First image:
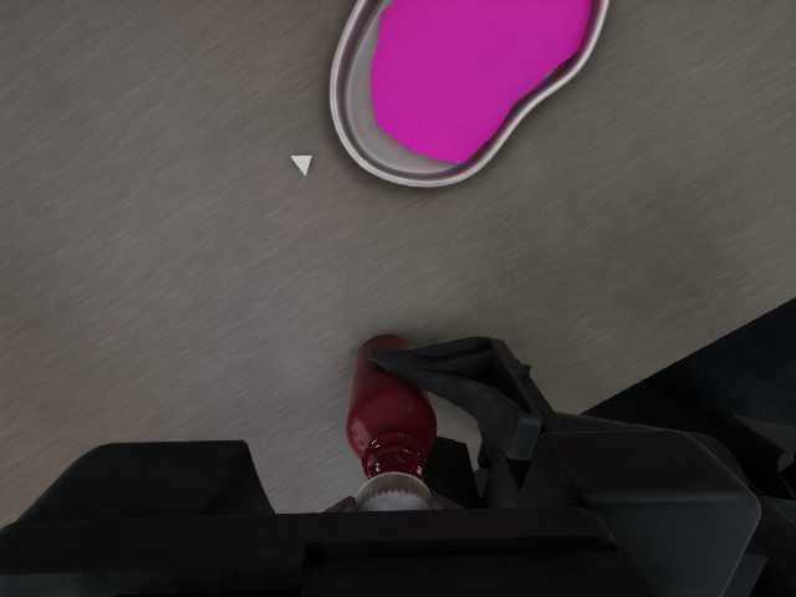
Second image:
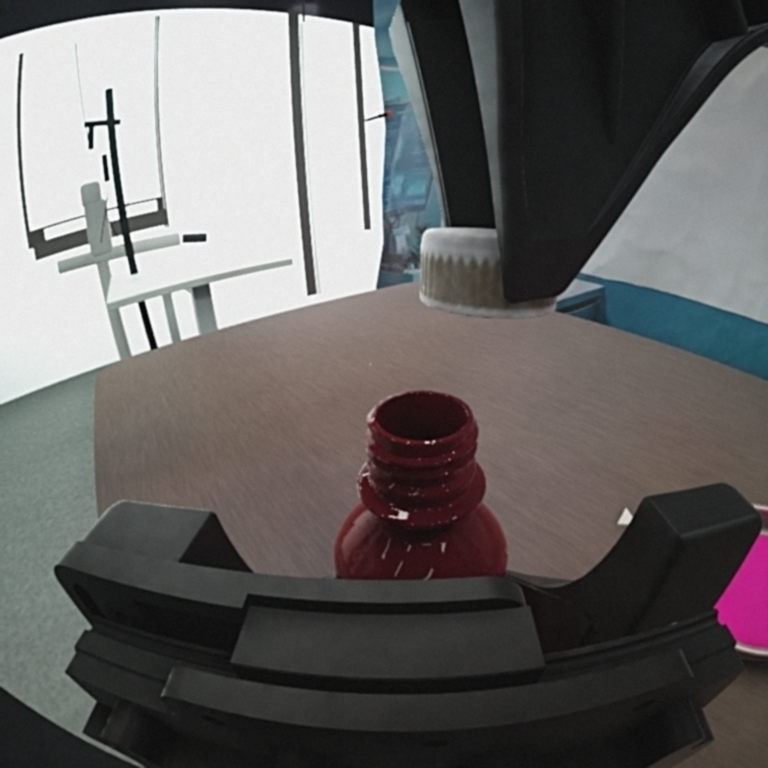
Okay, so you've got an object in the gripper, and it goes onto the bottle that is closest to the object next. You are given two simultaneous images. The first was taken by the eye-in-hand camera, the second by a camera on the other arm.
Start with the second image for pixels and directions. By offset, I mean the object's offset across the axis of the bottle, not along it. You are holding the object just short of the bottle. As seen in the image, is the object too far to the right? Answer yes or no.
Yes
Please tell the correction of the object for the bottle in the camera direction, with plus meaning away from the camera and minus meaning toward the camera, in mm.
-7 mm
